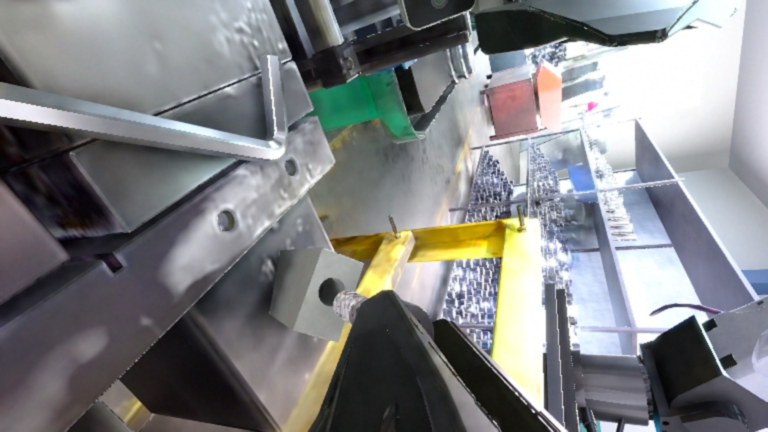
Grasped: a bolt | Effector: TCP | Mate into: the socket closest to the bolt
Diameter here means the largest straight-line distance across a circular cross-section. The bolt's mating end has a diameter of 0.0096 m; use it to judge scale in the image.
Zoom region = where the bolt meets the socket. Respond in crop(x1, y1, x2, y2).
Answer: crop(280, 250, 380, 350)
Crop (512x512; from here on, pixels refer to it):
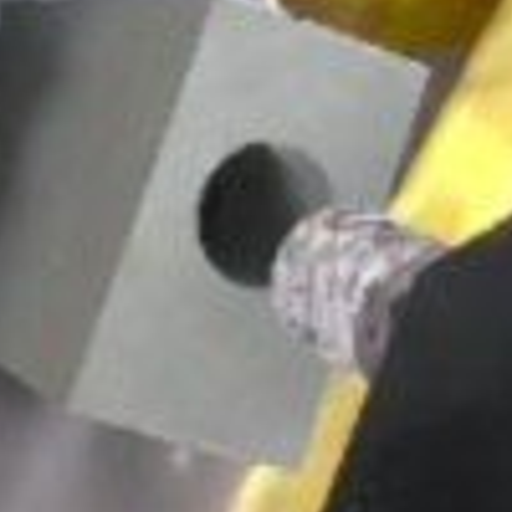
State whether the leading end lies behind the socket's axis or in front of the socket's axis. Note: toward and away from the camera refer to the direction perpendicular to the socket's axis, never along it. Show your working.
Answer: Leading end at [336, 275], socket at [267, 214]
Gap along the axis ≈ 12.0 mm
Pushed straight in, it lands at [275, 257]
Its miss has a component of 19.8 px away from the viewer
Scale that way ≈ 12.74 px/mm
Offset = 19.8 / 12.74 = 1.6 mm
Final answer: behind
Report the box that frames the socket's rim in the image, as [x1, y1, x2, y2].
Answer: [196, 140, 335, 289]
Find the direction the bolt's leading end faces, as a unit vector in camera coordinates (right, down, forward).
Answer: [-0.41, 0.04, 0.91]
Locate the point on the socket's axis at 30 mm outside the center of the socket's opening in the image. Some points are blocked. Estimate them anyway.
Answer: [439, 256]
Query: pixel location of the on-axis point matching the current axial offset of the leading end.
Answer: [327, 229]
